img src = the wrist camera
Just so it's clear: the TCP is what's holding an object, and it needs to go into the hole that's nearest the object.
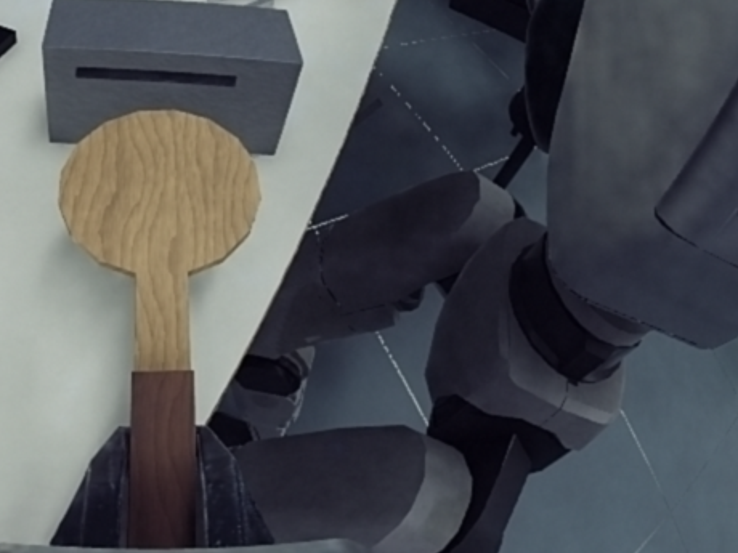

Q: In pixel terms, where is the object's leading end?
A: (156, 113)
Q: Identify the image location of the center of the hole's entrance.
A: (156, 76)
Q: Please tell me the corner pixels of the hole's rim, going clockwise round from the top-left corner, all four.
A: (74, 66), (237, 76), (234, 87), (75, 77)
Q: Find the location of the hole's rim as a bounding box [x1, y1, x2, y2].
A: [74, 66, 237, 87]
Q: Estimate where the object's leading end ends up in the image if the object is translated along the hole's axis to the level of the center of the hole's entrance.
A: (156, 54)
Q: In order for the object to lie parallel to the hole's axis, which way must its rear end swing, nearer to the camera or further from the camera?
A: nearer
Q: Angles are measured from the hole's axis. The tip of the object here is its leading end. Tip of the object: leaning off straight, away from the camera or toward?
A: Toward
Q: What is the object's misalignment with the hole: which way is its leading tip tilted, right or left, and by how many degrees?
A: Left, 2 degrees
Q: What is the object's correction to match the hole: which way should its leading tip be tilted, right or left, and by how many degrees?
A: Right, 2 degrees
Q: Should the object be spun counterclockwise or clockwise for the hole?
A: Clockwise
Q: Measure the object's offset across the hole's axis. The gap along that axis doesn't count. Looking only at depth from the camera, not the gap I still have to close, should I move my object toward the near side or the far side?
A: Toward the far side.
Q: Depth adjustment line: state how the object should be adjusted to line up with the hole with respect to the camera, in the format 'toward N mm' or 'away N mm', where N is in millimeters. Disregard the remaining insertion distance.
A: away 12 mm
